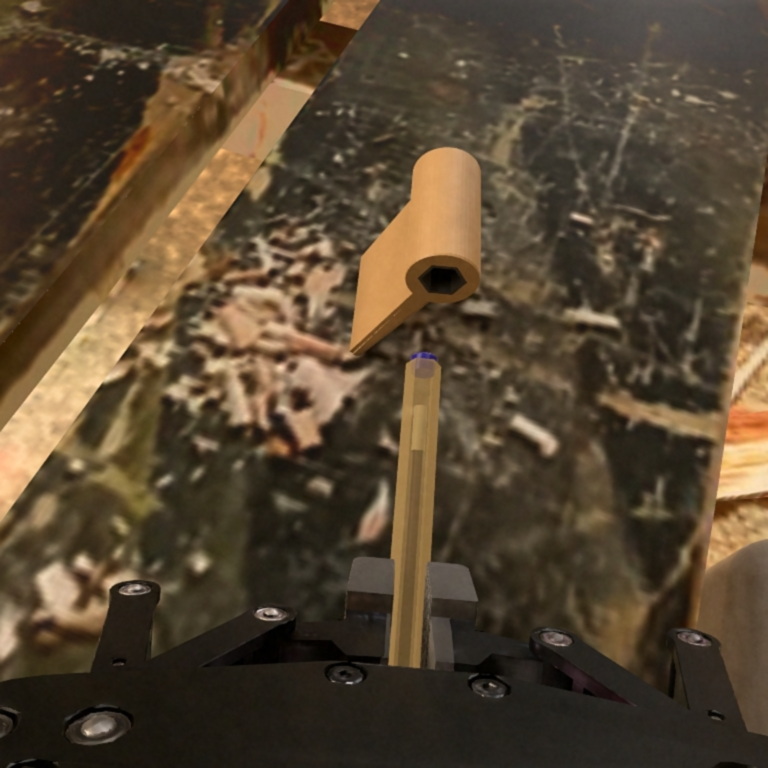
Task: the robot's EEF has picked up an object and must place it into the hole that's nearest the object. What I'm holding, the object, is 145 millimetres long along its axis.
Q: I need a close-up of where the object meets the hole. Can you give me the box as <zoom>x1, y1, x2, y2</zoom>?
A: <zoom>280, 220, 590, 530</zoom>
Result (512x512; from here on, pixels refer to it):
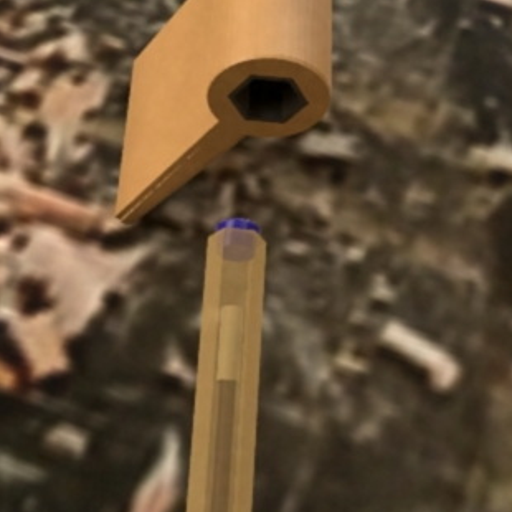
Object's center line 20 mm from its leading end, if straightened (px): (230, 360)
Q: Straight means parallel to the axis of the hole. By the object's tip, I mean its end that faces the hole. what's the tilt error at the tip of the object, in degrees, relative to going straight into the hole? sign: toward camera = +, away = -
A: +7°
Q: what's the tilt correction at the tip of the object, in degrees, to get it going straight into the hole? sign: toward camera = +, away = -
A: -7°
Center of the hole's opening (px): (268, 99)
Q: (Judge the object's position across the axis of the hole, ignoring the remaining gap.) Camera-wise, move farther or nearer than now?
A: Nearer
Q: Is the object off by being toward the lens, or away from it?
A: Away from the lens, 4 mm.
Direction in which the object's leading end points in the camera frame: [0.09, -0.91, 0.41]
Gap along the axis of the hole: 18 mm
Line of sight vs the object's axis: 63°
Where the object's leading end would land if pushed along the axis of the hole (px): (243, 118)
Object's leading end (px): (238, 226)
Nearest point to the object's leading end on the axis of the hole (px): (263, 209)
